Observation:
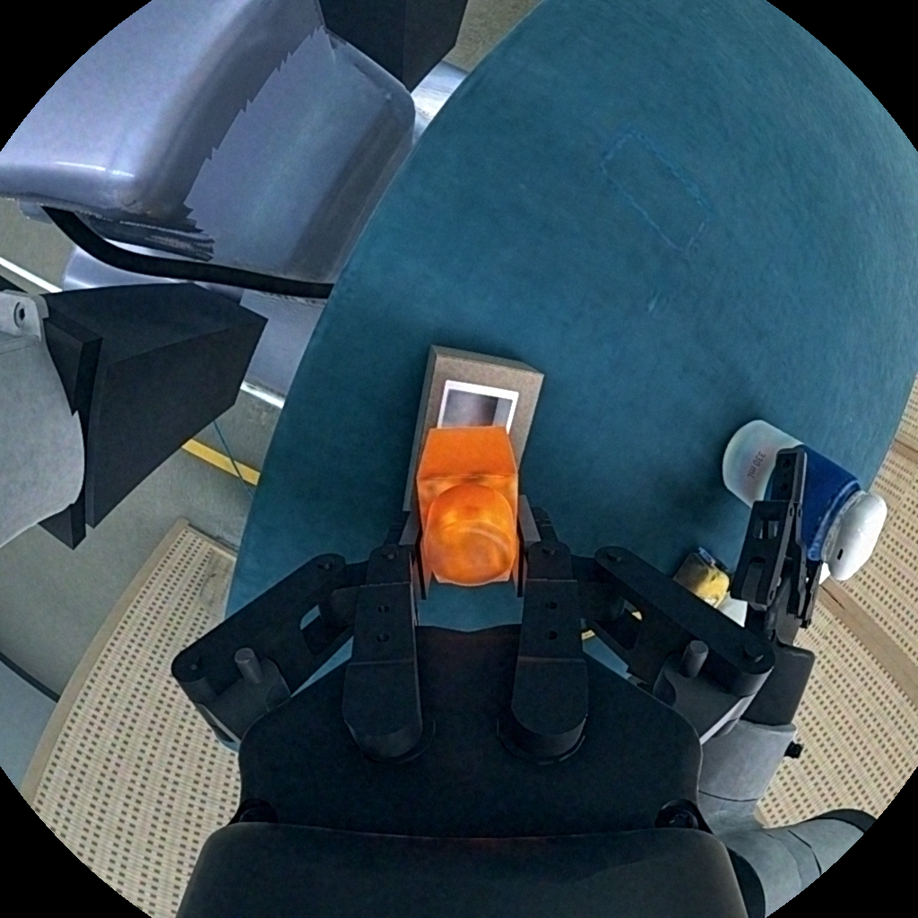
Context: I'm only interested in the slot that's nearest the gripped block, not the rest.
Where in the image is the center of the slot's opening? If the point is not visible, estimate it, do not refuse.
(467, 456)
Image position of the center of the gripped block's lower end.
(470, 495)
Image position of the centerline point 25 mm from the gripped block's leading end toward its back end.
(470, 530)
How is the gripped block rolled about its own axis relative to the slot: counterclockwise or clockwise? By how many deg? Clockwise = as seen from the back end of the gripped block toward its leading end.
counterclockwise, 14°
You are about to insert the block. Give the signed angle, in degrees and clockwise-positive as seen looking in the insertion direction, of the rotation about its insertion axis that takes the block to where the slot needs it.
+14°
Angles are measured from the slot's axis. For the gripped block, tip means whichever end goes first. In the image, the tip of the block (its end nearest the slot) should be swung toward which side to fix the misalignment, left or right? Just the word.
left
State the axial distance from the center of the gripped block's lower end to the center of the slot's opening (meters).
0.027 m
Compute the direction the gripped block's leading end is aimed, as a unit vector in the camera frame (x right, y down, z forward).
[0.03, -0.42, 0.91]
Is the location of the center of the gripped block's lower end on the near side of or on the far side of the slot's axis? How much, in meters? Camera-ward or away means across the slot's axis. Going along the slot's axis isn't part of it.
far side, 0.005 m
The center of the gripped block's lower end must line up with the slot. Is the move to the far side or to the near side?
near side
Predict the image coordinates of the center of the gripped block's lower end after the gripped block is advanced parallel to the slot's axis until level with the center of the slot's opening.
(461, 468)
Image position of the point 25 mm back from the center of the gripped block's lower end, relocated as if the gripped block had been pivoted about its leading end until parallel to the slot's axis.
(482, 529)
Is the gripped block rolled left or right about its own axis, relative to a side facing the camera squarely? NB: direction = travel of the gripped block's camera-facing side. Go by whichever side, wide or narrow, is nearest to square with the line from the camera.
left
